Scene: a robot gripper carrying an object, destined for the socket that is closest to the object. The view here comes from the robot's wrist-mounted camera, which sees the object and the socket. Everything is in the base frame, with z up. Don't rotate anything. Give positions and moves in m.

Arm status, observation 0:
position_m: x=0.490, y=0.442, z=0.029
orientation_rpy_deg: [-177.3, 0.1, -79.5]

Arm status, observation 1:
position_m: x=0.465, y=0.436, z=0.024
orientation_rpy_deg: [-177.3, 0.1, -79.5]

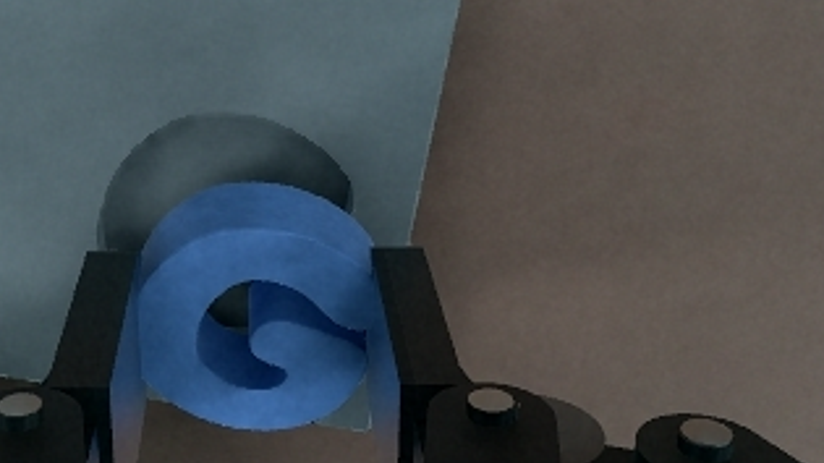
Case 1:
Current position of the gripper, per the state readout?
x=0.465, y=0.436, z=0.024
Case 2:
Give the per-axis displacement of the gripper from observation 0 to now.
x=-0.025, y=-0.006, z=-0.005
